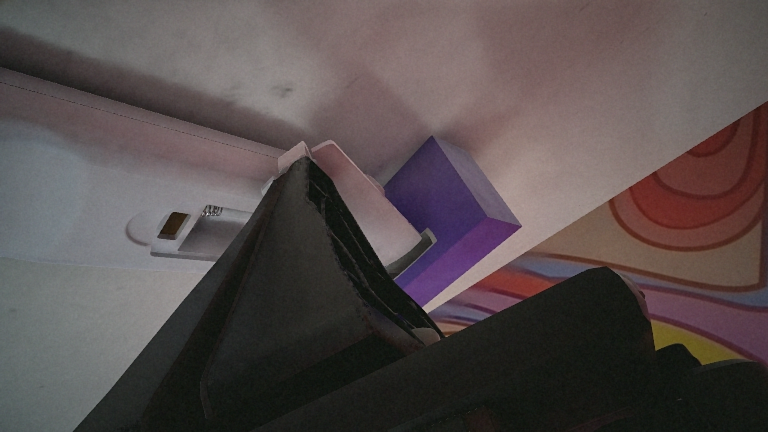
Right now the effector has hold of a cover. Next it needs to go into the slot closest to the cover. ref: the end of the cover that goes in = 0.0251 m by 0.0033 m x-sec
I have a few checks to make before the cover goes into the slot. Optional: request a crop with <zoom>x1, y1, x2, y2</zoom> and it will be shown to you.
<zoom>200, 100, 530, 430</zoom>
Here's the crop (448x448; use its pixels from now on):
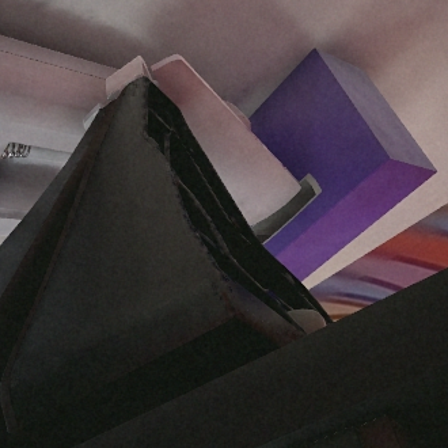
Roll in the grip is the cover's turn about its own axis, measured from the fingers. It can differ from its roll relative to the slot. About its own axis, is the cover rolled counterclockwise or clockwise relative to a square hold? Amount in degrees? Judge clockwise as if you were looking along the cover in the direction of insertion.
counterclockwise, 3°
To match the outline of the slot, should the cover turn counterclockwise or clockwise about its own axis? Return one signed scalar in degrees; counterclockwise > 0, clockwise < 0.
-1
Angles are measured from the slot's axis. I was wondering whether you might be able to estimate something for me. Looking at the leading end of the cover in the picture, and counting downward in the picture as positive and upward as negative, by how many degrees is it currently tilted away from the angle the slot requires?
+21°
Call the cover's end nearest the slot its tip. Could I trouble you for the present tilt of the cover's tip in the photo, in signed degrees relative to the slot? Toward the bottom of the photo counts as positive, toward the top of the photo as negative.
+21°
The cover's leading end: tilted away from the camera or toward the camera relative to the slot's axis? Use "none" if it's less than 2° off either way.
away
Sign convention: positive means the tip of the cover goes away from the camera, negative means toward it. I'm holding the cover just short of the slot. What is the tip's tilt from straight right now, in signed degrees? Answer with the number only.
9
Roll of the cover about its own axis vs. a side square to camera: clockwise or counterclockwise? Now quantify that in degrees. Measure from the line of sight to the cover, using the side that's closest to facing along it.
clockwise, 21°
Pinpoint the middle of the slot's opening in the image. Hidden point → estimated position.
[278, 216]
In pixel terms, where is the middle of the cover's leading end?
[267, 212]
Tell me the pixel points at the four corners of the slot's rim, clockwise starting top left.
[244, 235], [306, 177], [317, 195], [252, 253]
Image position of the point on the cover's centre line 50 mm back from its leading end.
[161, 117]
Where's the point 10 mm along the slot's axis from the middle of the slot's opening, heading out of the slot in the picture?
[255, 213]
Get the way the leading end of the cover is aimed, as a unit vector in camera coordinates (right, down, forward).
[0.48, 0.48, 0.73]
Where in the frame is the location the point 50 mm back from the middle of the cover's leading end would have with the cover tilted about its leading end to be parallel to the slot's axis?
[116, 196]
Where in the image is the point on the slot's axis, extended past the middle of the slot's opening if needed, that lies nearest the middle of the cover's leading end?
[267, 215]
